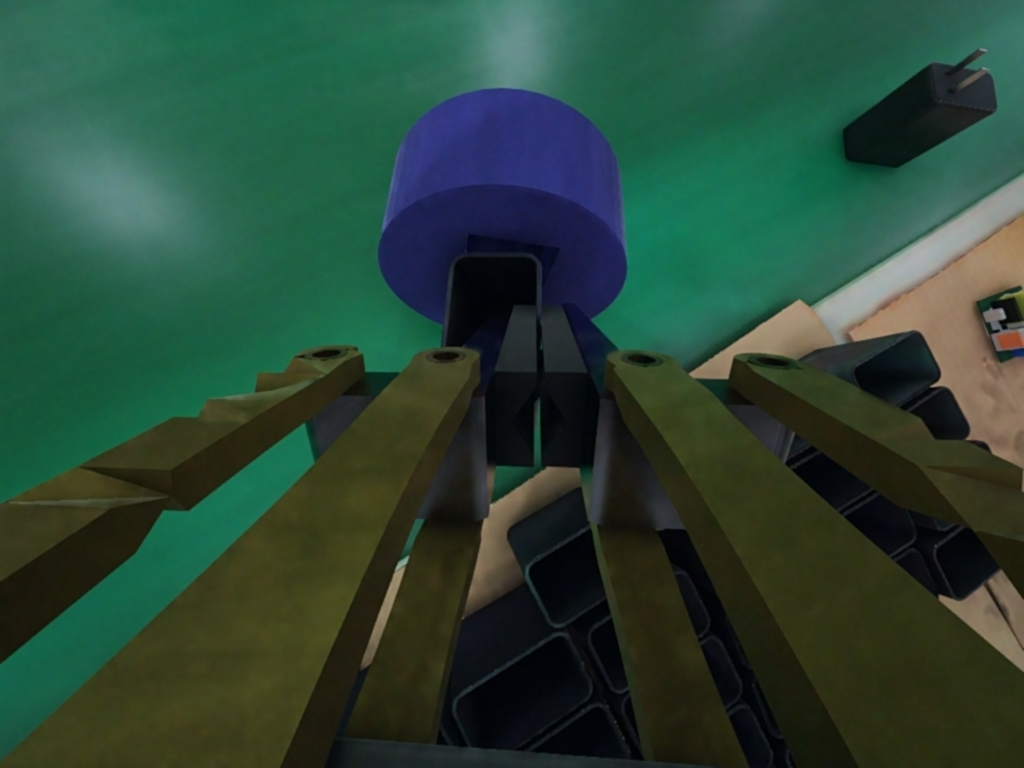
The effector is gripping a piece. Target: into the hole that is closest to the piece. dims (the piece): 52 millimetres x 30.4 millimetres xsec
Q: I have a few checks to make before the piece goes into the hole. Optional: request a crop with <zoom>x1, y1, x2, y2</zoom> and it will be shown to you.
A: <zoom>390, 160, 600, 370</zoom>
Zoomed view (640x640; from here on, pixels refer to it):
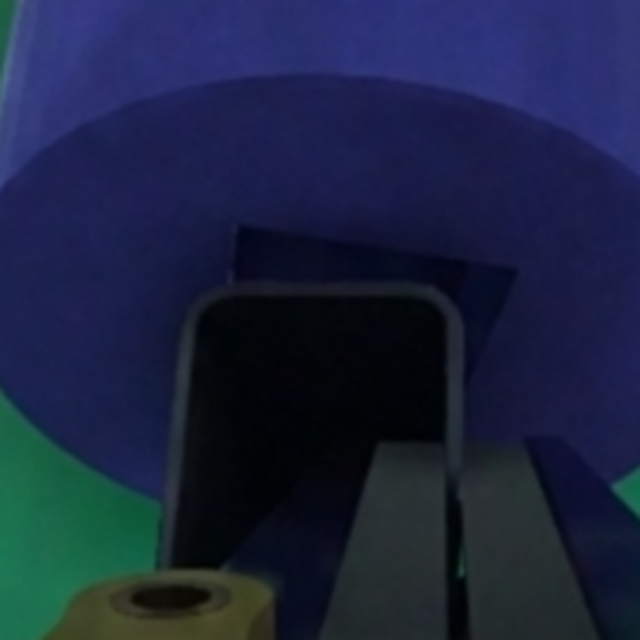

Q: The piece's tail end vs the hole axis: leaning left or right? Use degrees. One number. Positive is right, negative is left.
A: 0

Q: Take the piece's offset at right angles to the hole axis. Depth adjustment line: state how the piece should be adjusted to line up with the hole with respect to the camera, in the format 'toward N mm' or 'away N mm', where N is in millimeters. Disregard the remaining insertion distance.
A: away 3.2 mm

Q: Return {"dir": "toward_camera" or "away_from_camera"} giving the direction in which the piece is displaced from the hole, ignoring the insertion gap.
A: {"dir": "toward_camera"}

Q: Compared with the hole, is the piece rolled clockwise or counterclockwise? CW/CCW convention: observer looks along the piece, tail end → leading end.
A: Counterclockwise

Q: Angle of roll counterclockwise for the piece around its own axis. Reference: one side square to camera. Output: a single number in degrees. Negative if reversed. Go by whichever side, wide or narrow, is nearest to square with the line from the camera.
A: 6

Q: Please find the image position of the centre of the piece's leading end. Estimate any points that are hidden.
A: (340, 410)

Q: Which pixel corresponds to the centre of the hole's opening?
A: (344, 383)

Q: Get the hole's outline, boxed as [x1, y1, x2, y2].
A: [214, 224, 519, 492]

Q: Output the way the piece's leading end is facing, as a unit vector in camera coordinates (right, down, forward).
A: [0.04, -0.95, 0.31]

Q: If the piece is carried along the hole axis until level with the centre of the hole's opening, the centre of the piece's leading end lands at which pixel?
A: (343, 369)
